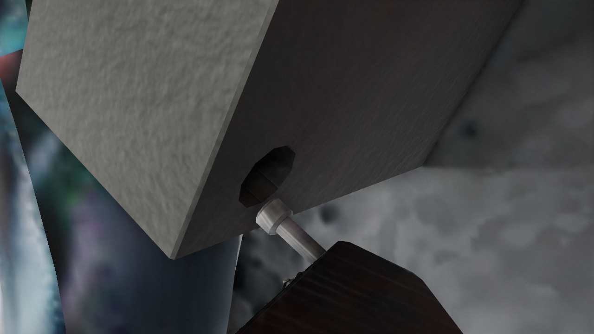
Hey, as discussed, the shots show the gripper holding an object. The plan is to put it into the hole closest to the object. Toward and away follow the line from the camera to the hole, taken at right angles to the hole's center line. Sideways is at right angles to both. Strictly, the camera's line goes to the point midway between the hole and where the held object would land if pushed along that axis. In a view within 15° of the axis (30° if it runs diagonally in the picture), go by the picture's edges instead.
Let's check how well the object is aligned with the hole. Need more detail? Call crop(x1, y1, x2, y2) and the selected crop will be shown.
crop(160, 110, 360, 310)
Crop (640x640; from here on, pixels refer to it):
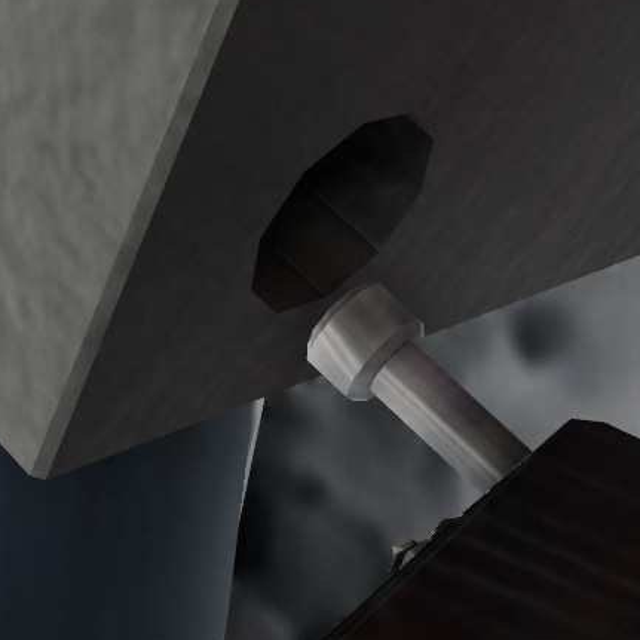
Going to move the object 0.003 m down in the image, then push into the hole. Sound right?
Not yet. That move goes the wrong way. Swing the object's back end 8° towards the camera, pivoting on its leading end. Move the object 0.003 m up in the image. Then guide it straight in.
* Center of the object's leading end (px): [338, 316]
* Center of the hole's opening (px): [344, 214]
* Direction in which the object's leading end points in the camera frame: [-0.72, -0.63, 0.28]
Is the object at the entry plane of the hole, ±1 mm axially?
No
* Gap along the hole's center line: 0.003 m
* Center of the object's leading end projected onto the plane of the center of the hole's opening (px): [289, 270]
